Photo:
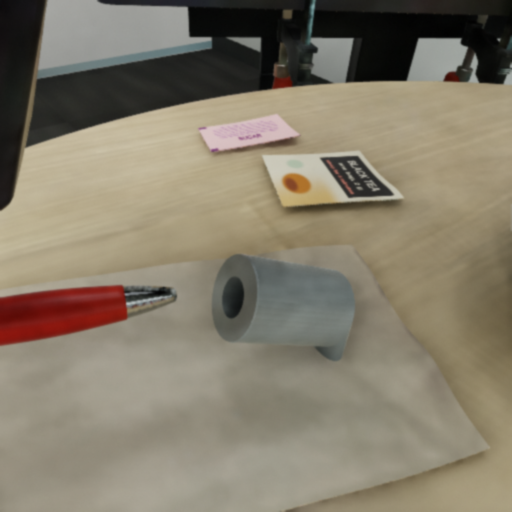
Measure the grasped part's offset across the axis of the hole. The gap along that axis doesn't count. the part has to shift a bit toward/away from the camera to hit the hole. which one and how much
toward, 5.4 mm
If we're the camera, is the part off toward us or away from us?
away from us
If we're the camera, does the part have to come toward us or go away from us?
toward us
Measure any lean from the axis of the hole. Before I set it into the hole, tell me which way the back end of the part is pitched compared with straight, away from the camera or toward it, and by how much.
Away from the camera by 14°
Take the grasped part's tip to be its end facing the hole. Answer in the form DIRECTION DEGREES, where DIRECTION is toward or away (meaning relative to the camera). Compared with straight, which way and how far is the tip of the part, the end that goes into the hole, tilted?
toward 14
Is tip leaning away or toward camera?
toward
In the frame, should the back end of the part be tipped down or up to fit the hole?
up
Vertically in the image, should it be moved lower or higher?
Higher
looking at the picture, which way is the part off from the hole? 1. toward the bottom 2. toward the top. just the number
1
